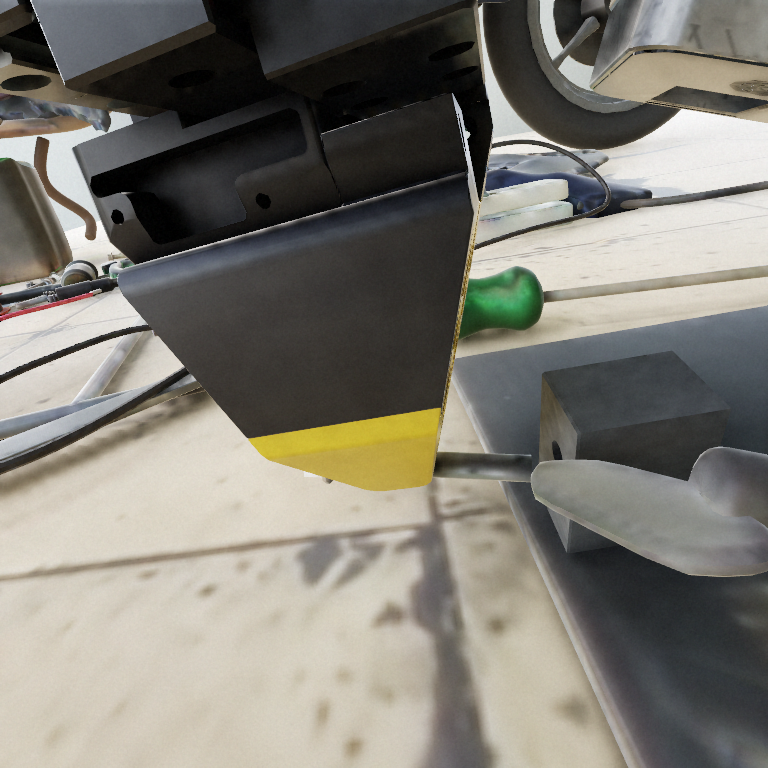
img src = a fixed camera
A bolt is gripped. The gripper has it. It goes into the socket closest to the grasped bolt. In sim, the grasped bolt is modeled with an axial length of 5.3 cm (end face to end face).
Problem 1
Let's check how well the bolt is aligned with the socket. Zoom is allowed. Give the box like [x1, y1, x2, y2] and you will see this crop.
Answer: [400, 400, 570, 570]
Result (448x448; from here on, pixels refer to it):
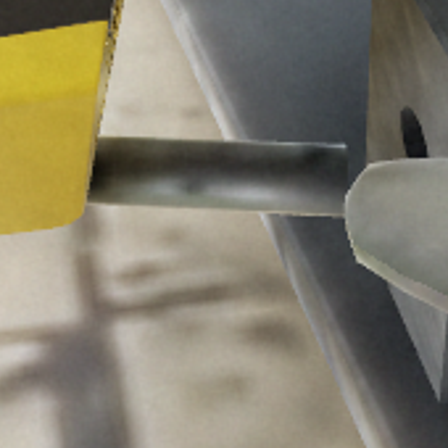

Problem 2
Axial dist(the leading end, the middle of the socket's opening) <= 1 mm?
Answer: No

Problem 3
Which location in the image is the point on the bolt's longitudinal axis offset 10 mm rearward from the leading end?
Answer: [226, 175]

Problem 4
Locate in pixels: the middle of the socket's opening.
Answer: [414, 144]

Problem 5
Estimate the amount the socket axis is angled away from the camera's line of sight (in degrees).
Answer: 74

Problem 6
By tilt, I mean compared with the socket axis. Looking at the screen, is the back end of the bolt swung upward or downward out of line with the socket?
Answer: upward

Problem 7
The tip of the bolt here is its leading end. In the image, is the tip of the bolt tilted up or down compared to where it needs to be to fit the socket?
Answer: down

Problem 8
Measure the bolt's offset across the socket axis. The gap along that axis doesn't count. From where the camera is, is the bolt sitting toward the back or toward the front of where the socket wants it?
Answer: back

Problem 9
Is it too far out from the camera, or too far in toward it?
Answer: Too far out from the camera, 1.7 mm.

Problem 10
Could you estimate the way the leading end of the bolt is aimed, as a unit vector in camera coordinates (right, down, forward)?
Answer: [0.98, 0.01, -0.20]

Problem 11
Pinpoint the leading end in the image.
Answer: [345, 180]

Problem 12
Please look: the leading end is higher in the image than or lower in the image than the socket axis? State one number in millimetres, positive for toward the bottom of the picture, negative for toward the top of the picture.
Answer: 2.0

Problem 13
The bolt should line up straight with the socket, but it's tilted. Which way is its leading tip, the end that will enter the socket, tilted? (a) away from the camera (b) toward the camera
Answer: b

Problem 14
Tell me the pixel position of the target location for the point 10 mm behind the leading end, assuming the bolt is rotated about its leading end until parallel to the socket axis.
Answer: [229, 199]

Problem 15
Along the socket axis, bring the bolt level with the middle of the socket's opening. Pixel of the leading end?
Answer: [414, 169]

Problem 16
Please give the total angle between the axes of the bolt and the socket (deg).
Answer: 15
